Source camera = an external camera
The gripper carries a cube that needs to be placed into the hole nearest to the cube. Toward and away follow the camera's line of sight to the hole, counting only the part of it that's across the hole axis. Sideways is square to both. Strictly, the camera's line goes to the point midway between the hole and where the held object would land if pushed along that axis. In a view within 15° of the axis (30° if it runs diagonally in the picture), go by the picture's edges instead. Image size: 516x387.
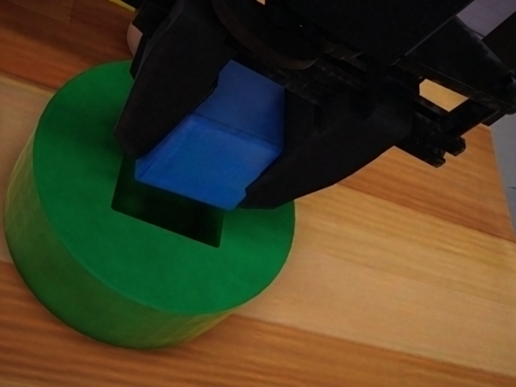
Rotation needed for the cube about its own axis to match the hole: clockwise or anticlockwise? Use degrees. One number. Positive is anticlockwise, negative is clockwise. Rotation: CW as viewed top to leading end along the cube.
-7
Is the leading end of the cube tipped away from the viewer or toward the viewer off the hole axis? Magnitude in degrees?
6 degrees toward
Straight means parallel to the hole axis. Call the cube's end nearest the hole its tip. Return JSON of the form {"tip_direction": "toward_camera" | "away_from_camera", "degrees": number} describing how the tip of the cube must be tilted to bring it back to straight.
{"tip_direction": "away_from_camera", "degrees": 6}
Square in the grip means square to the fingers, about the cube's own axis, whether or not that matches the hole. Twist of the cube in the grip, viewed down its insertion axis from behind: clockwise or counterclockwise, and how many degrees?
Counterclockwise 6°
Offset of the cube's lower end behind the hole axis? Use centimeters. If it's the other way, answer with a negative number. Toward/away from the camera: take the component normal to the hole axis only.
0.4
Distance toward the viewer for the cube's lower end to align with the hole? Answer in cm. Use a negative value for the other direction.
0.4
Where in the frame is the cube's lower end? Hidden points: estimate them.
[183, 151]
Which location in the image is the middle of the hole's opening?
[176, 177]
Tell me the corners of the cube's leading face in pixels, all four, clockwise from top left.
[138, 90], [227, 125], [230, 213], [133, 181]
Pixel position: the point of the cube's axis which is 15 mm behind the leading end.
[212, 119]
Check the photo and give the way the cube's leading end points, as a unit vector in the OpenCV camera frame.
[-0.56, 0.50, 0.66]
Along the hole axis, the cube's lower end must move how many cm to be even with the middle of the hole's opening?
0.6 cm
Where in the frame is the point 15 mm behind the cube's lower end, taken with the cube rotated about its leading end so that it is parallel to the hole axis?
[209, 122]
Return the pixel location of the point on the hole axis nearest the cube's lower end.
[185, 167]
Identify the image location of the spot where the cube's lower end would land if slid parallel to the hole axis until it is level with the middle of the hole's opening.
[174, 162]
